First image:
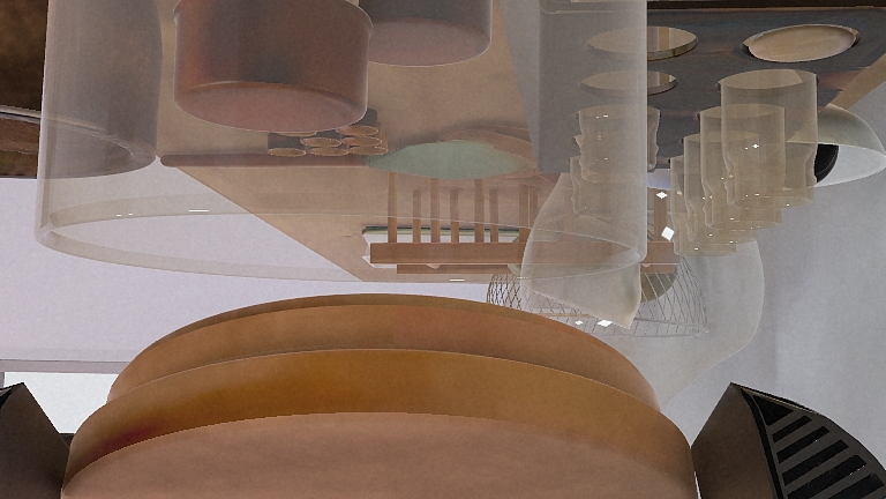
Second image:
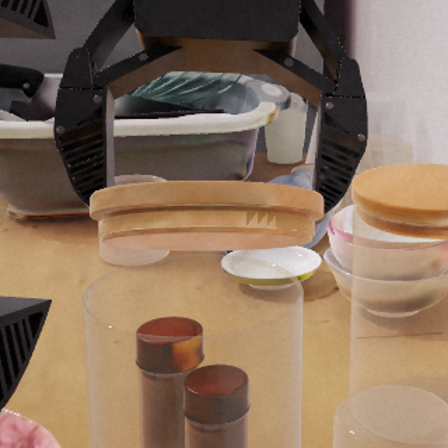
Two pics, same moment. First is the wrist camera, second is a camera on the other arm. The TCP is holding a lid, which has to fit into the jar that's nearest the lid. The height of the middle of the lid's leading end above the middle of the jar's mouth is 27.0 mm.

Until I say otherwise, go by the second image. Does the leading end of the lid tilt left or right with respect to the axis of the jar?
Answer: Left
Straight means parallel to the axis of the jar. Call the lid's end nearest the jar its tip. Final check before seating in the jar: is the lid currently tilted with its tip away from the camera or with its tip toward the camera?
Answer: It is tilted with its tip 25° toward the camera.
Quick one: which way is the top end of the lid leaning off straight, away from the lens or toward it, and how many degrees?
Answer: Away from the lens, 25°
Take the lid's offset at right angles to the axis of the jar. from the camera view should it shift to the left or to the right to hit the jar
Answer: to the left
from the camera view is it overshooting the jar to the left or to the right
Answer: to the right
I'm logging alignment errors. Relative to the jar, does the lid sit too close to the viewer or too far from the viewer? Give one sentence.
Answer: It sits too close to the viewer.
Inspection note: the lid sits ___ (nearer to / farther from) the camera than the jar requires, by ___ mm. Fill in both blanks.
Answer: Nearer to, 9.9 mm
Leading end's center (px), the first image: (387, 417)
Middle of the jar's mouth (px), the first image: (348, 256)
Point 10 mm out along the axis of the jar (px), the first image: (347, 316)
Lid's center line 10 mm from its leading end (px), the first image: (385, 473)
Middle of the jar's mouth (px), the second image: (195, 291)
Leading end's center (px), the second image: (209, 242)
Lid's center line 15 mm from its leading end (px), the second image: (209, 209)
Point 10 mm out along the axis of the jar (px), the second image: (194, 271)
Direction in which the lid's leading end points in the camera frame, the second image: [0.02, 0.98, -0.18]
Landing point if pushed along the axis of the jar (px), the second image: (209, 299)
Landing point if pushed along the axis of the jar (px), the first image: (391, 263)
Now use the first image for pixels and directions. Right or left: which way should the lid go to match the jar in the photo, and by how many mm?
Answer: Left, 7.3 mm
